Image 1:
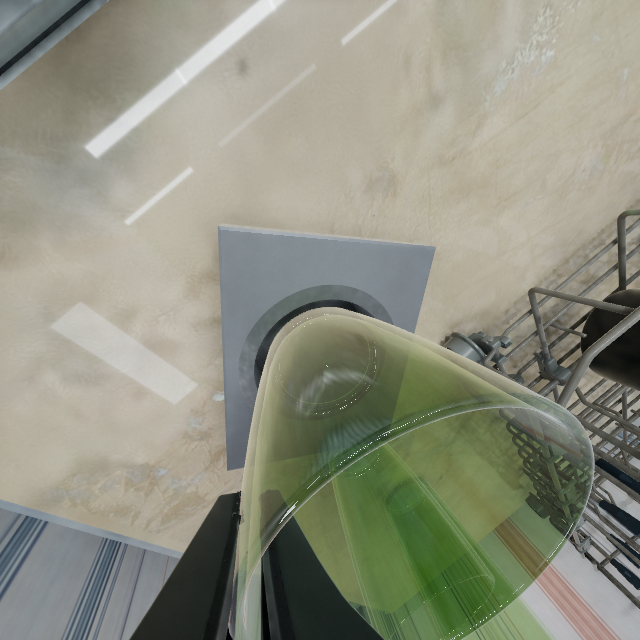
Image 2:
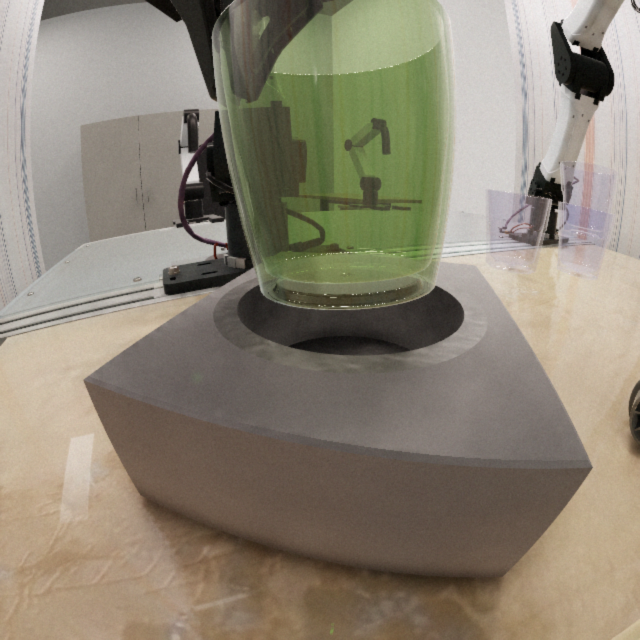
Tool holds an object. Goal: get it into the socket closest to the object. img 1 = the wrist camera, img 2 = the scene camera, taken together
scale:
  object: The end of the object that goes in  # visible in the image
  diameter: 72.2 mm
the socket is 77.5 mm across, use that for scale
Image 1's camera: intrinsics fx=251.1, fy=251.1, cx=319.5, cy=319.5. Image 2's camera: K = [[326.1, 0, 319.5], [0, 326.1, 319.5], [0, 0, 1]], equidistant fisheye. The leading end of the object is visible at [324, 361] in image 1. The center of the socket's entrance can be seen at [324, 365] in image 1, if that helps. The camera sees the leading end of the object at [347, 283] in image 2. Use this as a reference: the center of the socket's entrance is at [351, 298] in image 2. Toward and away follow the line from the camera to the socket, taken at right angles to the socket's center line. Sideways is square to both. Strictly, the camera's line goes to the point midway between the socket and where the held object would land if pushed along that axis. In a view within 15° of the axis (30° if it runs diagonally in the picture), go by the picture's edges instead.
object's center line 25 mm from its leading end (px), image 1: [338, 386]
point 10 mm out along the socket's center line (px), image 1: [330, 375]
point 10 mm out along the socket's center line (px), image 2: [351, 270]
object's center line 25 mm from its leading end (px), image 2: [345, 213]
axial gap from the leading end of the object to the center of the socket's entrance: 3.5 mm
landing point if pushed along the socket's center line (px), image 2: [347, 293]
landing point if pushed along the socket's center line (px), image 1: [322, 357]
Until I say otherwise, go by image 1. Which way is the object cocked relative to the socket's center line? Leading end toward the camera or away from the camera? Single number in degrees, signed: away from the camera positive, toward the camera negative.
4.2
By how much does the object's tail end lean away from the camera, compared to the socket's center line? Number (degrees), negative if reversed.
-4.2
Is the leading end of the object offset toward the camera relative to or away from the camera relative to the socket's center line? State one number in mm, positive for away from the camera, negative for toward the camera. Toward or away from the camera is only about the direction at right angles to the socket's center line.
-5.3
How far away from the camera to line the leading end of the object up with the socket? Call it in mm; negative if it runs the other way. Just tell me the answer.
5.3
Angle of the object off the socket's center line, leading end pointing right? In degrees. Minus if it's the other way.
1.4
